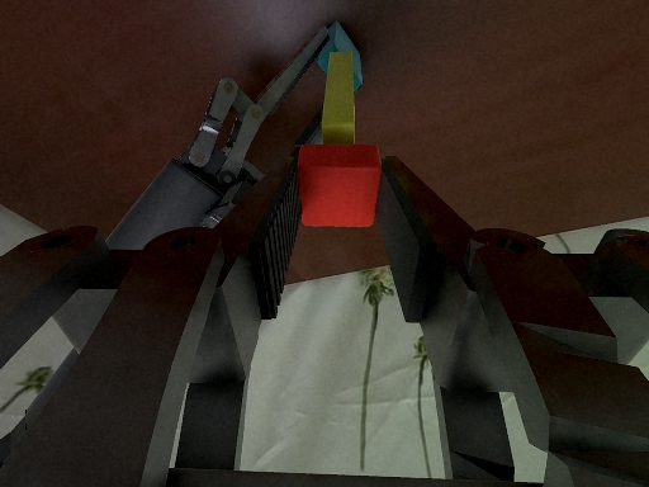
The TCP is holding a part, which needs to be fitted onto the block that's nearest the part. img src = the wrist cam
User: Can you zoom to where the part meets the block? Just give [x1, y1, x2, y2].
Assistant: [270, 80, 400, 210]
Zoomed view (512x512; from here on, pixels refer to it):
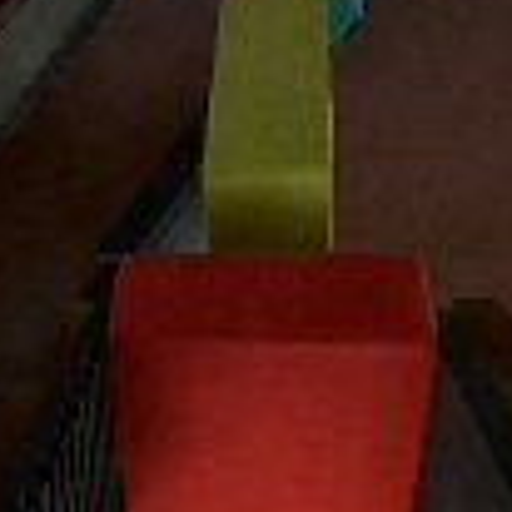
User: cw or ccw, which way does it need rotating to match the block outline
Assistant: ccw
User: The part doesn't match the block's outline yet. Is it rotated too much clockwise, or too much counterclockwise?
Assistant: It's rotated too much clockwise.
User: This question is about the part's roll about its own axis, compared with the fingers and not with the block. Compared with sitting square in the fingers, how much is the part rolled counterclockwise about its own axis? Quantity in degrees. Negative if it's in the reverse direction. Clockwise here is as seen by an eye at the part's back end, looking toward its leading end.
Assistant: -1
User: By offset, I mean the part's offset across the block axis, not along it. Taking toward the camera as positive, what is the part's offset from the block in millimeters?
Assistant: -3 mm
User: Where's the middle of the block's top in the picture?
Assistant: x=268, y=299
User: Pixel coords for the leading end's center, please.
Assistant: x=268, y=377
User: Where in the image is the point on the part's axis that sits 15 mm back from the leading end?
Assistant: x=268, y=471
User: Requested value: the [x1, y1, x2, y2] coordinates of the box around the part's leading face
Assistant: [116, 247, 428, 484]
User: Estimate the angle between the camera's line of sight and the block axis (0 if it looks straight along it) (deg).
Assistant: 32°
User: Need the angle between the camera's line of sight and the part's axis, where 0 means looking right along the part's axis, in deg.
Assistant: 36°
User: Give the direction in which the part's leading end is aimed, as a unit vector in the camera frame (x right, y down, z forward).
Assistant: [0.03, -0.77, 0.64]
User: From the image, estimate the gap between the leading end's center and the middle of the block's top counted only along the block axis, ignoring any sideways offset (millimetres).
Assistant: 9 mm
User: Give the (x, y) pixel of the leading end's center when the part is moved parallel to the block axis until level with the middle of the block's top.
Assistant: x=268, y=326
